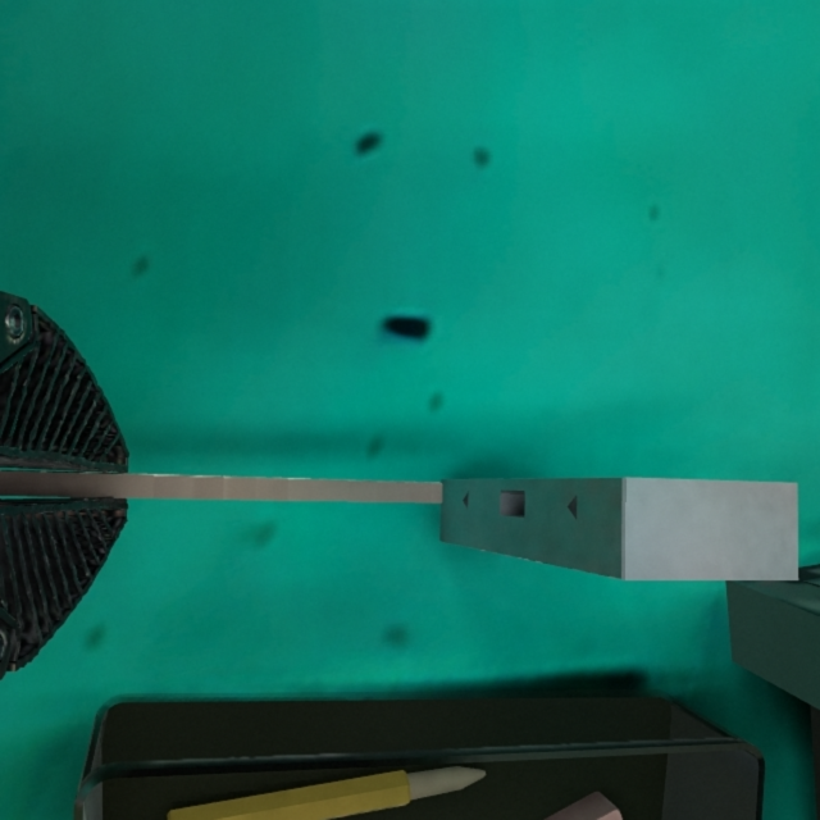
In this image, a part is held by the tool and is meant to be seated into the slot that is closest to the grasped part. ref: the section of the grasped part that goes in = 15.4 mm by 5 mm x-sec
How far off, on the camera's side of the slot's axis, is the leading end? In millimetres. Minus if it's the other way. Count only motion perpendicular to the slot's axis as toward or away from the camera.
3
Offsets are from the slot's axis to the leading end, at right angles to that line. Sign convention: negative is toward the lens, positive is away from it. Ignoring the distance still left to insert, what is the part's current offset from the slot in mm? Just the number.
-3
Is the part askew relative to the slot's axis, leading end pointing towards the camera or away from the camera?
Away
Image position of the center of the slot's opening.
[512, 503]
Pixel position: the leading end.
[429, 492]
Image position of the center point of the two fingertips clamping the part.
[71, 484]
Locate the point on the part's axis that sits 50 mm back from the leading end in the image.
[235, 487]
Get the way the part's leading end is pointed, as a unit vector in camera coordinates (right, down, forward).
[0.88, 0.06, 0.47]
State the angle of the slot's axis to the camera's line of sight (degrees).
68°
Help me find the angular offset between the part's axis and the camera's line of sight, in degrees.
60°
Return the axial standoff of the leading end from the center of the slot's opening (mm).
23 mm
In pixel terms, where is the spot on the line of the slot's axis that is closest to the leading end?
[426, 501]
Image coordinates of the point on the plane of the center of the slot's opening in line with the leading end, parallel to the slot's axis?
[515, 494]
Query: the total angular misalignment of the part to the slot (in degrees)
13°
